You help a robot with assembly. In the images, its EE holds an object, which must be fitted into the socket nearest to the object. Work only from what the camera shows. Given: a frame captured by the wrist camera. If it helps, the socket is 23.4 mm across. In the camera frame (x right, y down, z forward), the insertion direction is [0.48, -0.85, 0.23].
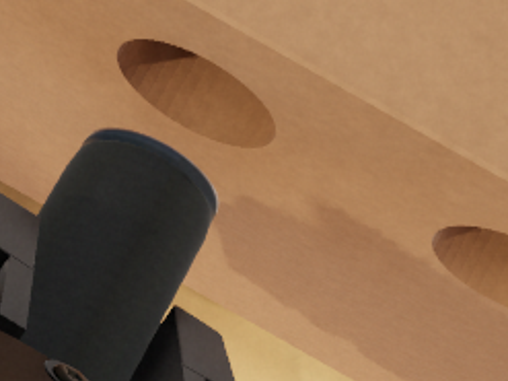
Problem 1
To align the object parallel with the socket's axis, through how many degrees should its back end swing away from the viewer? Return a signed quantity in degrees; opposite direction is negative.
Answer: 8

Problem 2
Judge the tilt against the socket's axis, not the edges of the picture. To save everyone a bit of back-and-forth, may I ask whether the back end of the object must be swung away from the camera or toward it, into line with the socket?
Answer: Away

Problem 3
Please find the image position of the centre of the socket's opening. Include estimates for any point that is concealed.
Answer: (195, 95)

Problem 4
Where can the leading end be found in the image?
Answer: (151, 175)

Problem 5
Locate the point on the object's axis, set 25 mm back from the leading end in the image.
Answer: (61, 334)

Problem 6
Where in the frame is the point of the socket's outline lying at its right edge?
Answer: (273, 140)

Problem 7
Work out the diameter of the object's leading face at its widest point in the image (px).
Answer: 150 px

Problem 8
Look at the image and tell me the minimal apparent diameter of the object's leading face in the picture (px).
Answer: 67 px

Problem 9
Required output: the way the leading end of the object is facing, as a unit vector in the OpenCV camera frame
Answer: [0.45, -0.82, 0.36]

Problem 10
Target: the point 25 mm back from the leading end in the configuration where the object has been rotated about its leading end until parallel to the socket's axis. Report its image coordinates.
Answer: (56, 339)

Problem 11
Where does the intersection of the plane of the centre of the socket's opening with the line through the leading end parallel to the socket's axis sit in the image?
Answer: (193, 102)

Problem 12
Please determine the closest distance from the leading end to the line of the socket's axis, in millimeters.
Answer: 2.3 mm
